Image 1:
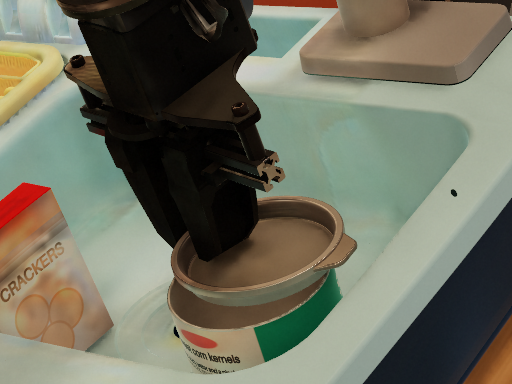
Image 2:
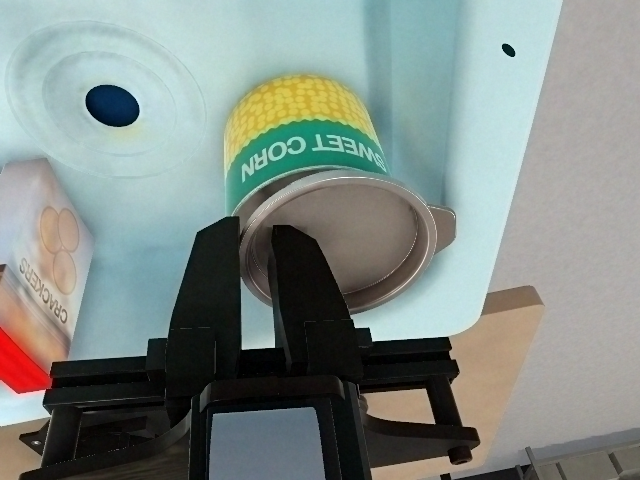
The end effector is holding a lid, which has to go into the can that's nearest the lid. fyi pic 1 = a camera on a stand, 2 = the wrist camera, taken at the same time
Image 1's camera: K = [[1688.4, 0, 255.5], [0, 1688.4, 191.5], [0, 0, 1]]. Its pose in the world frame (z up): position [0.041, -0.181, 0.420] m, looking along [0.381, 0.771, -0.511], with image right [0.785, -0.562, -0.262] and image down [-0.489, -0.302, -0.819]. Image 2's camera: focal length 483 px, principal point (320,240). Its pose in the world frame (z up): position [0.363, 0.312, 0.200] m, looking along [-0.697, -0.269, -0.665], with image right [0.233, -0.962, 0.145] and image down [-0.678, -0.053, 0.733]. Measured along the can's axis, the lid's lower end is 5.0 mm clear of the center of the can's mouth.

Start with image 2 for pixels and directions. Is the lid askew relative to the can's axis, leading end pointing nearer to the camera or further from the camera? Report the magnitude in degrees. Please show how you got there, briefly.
Leading end at (334,238)
10 mm back along its center line: (339,260)
If it were straight, that would be at (340,261)
The difference has a component of 1.3 px nearer to the camera
At about 2.03 px/mm, that's 1.3 / 2.03 = 0.6 mm
Its rear end leans asin(0.6 / 10) = 3° that way, so its leading end points further from the camera
Final answer: further, 3 deg

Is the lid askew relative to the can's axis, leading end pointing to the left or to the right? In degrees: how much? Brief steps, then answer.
Leading end at (334,238)
10 mm back along its center line: (339,260)
If it were straight, that would be at (340,261)
The difference has a component of 0.0 px to the left
At about 3.24 px/mm, that's 0.0 / 3.24 = 0.0 mm
Its rear end leans asin(0.0 / 10) = 0° that way
Final answer: 0 deg

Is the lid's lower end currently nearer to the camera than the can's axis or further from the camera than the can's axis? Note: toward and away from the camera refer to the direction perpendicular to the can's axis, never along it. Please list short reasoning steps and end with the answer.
Image 2: leading end at (334,238), can at (317,236)
Image 1: leading end at (262,262), can at (248,277)
Let g be the gap along the axis, d the offset away from image 2's camera, and s the offset to the right in image 2
s ≈ 5.5 mm
In image 2 it looks 1.5 mm out along the axis: 0.74 g + 0.67 d - 0.02 s = 1.5
In image 1 it looks 3.3 mm out along the axis: 0.83 g - 0.4 d - 0.38 s = 3.3
Solving: g = 5.0 mm, d = -3.1 mm
Final answer: nearer

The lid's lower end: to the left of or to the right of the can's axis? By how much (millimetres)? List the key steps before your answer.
Leading end at (334,238), can at (317,236)
Gap along the axis ≈ 5.0 mm
Pushed straight in, it lands at (332,227)
Its miss has a component of 16.7 px to the right
Scale that way ≈ 3.01 px/mm
Offset = 16.7 / 3.01 = 5.5 mm
Final answer: right, 5.5 mm

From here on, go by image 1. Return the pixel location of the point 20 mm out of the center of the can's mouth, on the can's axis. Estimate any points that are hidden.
(233,231)

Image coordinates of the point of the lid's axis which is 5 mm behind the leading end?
(258,250)

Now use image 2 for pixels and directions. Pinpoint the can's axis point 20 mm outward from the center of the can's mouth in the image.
(326,284)

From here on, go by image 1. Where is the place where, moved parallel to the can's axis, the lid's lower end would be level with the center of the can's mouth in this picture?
(265,273)
